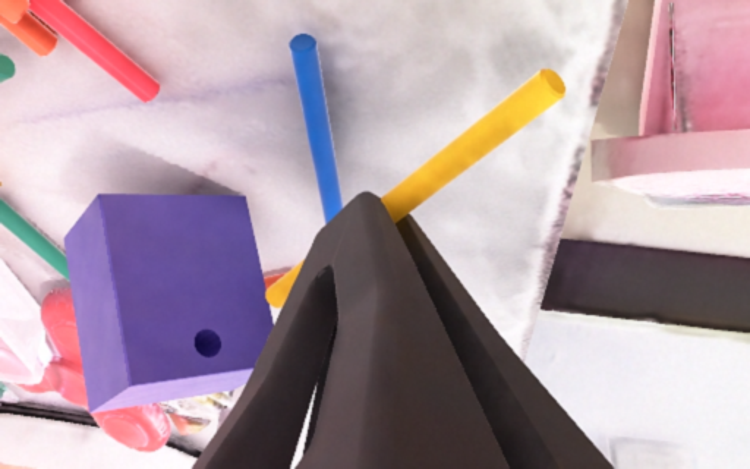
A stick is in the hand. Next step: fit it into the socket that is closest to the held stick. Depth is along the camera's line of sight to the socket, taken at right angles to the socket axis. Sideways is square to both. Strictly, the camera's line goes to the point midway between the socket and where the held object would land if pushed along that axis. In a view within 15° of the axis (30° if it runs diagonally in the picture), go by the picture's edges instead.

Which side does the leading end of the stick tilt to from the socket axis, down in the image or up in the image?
Down
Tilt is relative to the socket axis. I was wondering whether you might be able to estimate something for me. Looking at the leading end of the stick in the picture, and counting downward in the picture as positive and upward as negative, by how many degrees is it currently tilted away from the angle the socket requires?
+3°
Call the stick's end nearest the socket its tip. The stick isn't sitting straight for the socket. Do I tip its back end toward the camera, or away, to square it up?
Toward
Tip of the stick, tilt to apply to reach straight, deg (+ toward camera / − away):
-4°
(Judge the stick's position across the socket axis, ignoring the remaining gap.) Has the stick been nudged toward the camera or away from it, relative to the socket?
Away from it
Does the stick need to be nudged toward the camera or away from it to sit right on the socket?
Toward it
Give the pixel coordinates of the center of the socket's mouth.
[207, 343]
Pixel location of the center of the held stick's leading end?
[275, 298]
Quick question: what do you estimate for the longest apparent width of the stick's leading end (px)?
24 px
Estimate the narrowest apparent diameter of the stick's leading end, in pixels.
19 px
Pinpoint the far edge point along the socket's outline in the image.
[218, 336]
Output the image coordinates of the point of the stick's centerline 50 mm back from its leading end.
[435, 173]
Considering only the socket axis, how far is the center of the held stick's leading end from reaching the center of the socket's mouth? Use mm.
19 mm
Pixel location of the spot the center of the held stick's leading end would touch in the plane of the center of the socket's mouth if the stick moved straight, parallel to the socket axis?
[233, 324]
